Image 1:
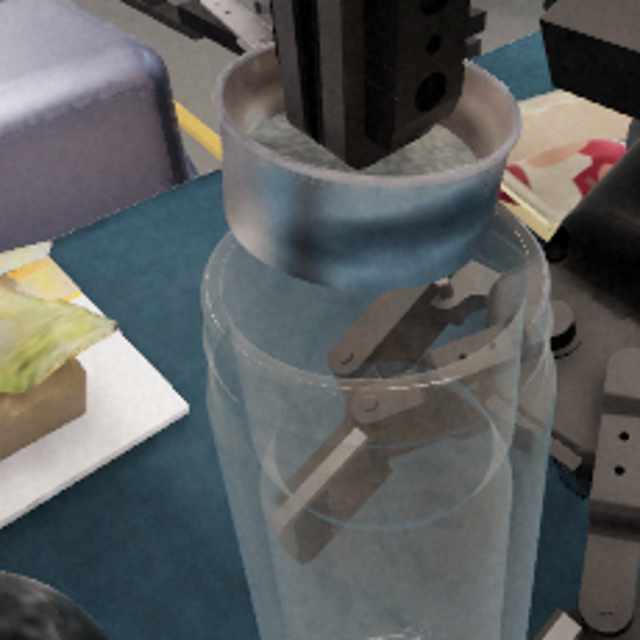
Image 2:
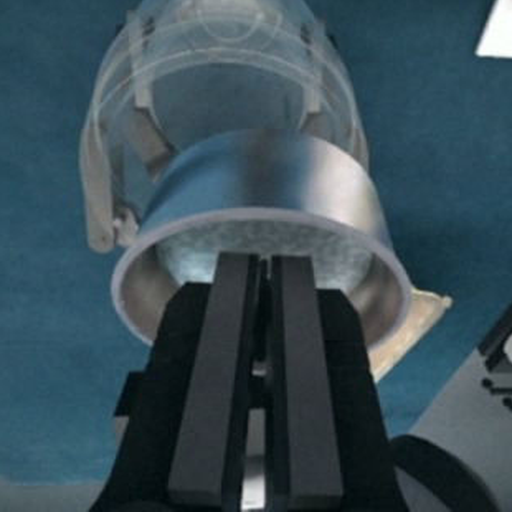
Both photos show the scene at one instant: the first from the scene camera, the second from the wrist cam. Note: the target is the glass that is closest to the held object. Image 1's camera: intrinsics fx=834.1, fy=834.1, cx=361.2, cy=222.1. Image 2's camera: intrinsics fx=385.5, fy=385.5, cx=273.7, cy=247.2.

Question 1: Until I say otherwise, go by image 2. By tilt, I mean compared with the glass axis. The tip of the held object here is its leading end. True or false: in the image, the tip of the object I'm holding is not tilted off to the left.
True

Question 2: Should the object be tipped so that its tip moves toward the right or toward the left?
Its tip should move toward the left.

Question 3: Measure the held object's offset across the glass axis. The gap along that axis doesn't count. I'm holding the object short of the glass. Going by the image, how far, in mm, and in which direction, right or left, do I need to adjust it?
7.2 mm, left

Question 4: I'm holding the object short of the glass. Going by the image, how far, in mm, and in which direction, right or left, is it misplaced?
7.2 mm, right

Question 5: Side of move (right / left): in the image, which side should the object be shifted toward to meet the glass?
Left

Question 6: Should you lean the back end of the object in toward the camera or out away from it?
toward

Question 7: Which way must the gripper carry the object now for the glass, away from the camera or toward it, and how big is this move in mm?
Toward the camera, 3.5 mm.

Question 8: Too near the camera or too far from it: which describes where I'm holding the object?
Too far from it.
